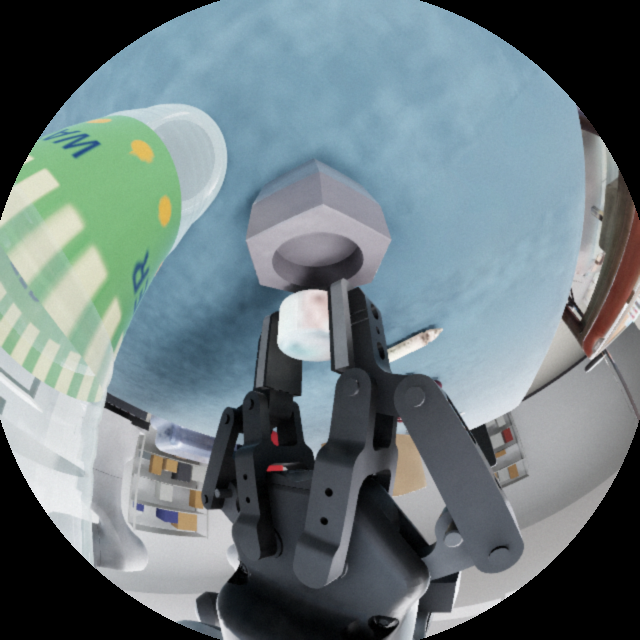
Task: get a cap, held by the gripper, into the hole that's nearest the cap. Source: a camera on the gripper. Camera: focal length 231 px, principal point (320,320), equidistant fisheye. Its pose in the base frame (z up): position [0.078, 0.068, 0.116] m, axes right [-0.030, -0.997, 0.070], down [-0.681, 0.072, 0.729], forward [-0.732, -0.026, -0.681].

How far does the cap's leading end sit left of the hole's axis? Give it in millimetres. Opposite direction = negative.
3
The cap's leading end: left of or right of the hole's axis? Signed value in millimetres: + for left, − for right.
3
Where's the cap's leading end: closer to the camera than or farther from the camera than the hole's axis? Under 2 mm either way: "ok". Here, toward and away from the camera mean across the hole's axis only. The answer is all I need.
Farther
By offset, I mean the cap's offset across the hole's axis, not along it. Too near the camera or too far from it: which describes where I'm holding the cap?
Too far from it.
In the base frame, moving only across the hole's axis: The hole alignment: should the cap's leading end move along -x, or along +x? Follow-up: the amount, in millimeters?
22 mm +x
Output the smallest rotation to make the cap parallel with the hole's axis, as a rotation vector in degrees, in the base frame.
[3, -10, 1]
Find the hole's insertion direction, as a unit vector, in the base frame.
[0.36, -0.02, -0.93]
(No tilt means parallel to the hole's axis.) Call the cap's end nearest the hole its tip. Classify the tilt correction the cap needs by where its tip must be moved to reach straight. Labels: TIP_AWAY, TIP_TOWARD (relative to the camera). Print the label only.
TIP_TOWARD
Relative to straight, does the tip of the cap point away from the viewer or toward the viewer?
away
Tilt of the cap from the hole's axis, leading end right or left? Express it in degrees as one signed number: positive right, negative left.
3
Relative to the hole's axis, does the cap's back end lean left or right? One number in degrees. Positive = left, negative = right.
3
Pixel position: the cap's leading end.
(314,310)
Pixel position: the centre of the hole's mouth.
(318,263)
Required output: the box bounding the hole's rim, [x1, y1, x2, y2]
[272, 232, 363, 287]
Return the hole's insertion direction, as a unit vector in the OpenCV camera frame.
[-0.05, -0.93, 0.37]
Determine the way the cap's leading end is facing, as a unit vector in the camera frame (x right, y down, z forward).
[0.01, -0.84, 0.54]
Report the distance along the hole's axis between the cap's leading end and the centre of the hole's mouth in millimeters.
9 mm
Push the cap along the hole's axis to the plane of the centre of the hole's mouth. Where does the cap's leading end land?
(313,293)
